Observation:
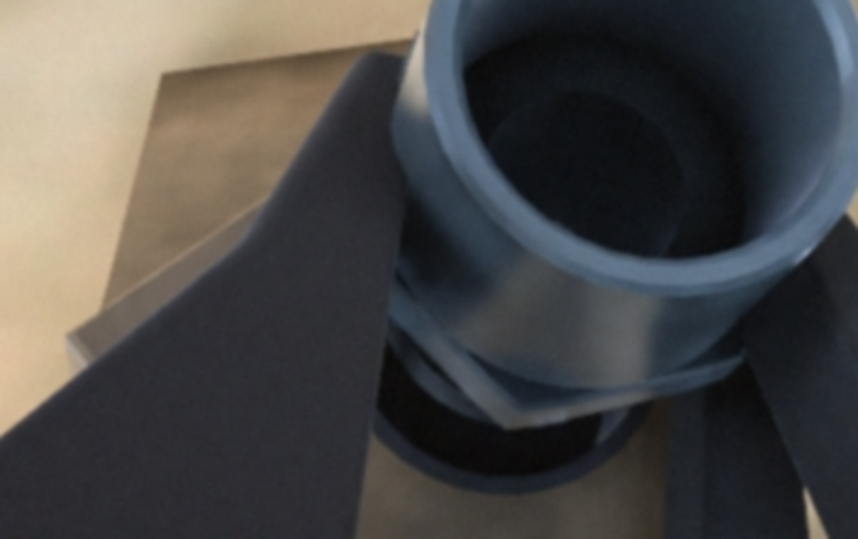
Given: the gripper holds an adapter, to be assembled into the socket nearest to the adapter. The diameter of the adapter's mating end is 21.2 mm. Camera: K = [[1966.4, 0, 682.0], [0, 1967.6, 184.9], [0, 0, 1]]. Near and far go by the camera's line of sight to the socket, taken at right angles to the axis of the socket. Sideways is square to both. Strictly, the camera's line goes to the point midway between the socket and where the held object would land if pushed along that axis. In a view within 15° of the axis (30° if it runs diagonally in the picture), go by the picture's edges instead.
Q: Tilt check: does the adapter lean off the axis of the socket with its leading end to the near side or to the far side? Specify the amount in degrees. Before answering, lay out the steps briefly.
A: Leading end at [516, 292]
30 mm back along its center line: [608, 148]
If it were straight, that would be at [601, 136]
The difference has a component of 7.4 px to the near side
At about 15.01 px/mm, that's 7.4 / 15.01 = 0.5 mm
Its rear end leans asin(0.5 / 30) = 1° that way, so its leading end points to the far side
Final answer: Far side, 1 degree

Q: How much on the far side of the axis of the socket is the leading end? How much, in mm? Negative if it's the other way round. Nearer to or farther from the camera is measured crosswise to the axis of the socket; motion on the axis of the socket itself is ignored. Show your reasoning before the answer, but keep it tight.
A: Leading end at [516, 292], socket at [503, 328]
Gap along the axis ≈ 3.2 mm
Pushed straight in, it lands at [508, 306]
Its miss has a component of 22.8 px to the far side
Scale that way ≈ 12.6 px/mm
Offset = 22.8 / 12.6 = 1.8 mm
Final answer: 1.8

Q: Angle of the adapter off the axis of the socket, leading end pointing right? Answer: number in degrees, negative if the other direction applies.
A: -1
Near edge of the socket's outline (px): [431, 457]
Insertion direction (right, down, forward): [-0.25, 0.36, 0.90]
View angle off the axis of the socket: 20 degrees
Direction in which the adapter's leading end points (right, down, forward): [-0.26, 0.34, 0.90]
